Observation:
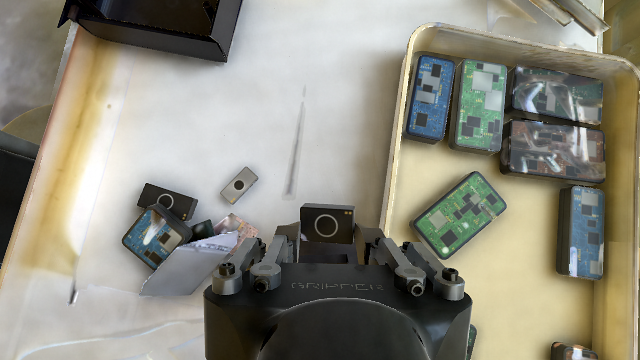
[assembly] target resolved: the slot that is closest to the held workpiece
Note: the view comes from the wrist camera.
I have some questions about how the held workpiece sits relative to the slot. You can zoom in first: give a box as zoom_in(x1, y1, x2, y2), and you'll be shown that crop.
zoom_in(260, 140, 400, 280)
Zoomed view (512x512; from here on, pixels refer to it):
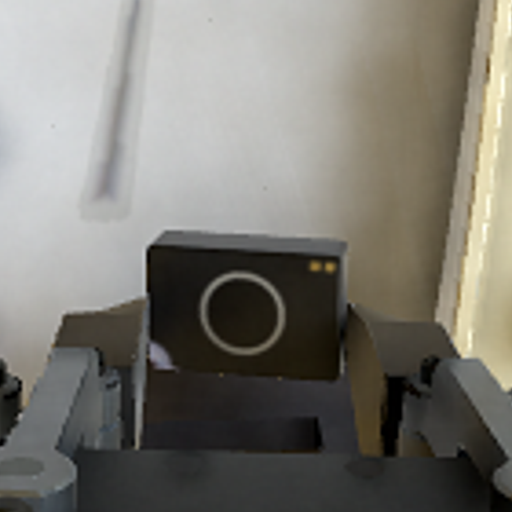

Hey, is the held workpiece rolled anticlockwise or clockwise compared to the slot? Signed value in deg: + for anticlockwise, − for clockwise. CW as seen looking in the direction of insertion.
-13

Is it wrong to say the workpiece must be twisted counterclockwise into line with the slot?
No

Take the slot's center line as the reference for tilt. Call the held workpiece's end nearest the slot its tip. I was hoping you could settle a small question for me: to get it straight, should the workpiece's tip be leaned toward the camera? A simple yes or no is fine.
No

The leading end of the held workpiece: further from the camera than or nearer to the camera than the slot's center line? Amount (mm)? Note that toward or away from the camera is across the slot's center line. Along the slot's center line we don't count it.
7 mm further

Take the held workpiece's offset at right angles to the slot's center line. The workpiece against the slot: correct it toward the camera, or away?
toward the camera

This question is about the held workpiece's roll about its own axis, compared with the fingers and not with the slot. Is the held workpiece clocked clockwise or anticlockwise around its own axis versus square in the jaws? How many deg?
13° clockwise

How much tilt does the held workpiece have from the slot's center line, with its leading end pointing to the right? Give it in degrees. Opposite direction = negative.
-2

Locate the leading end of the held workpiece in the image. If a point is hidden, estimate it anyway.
(247, 365)

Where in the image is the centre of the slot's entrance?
(221, 435)

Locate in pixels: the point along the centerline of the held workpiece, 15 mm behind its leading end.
(247, 288)

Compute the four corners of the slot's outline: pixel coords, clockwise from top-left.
(123, 423), (318, 417), (324, 448), (119, 454)

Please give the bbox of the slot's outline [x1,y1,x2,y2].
[119, 417, 324, 454]

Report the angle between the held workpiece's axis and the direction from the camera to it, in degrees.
69

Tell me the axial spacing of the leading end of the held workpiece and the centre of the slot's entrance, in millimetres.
11

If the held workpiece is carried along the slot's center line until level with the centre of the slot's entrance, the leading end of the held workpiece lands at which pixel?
(248, 417)

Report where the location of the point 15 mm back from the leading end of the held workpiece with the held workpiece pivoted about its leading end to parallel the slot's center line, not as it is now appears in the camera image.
(245, 290)
